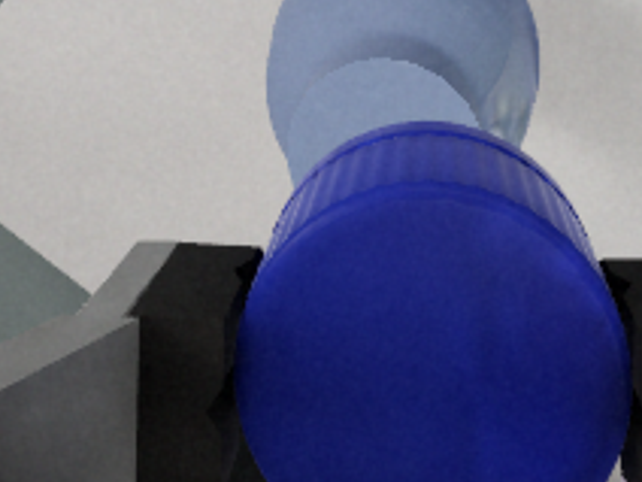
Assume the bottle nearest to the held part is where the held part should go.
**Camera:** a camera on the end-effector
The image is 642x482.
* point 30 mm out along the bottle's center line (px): [369, 251]
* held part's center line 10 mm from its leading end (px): [428, 333]
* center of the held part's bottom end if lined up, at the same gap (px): [367, 263]
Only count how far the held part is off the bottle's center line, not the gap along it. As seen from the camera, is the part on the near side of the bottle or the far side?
far
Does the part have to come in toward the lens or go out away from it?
in
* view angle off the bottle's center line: 22°
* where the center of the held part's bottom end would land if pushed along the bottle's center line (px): [429, 172]
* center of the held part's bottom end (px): [428, 282]
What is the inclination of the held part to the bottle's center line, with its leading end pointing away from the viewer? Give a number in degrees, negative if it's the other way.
1
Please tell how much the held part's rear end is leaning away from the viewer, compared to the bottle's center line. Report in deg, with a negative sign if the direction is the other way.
-1
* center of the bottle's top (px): [385, 158]
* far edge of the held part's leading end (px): [414, 446]
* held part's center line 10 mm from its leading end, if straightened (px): [428, 335]
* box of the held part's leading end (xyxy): [268, 119, 594, 446]
